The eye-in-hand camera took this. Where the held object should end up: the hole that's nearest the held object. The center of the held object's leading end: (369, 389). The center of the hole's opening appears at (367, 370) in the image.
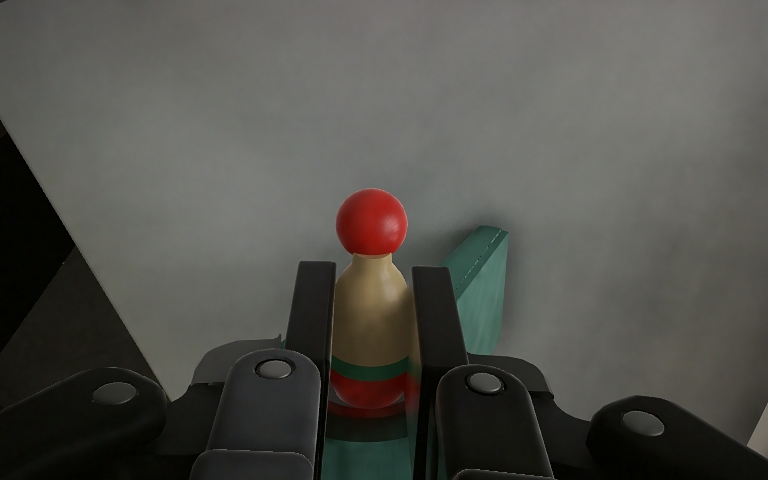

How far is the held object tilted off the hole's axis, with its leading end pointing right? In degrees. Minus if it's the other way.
-1

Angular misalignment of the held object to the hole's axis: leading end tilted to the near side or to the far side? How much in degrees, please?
0 degrees

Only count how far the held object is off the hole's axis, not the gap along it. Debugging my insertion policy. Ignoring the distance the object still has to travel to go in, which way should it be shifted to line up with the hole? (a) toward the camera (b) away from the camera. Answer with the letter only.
b

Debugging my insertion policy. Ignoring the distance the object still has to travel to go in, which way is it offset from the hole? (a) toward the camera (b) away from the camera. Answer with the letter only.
a

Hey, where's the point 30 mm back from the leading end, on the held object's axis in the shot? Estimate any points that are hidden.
(372, 244)

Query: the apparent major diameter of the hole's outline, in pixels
117 px

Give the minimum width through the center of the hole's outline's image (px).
70 px

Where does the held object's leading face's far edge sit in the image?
(369, 368)

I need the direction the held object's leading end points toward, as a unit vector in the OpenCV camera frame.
[-0.03, 0.89, 0.46]

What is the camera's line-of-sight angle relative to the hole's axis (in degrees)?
53 degrees

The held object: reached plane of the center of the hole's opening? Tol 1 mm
Yes

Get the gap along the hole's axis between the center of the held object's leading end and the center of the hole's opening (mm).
0.3 mm

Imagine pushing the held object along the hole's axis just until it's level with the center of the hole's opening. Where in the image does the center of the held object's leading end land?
(369, 391)
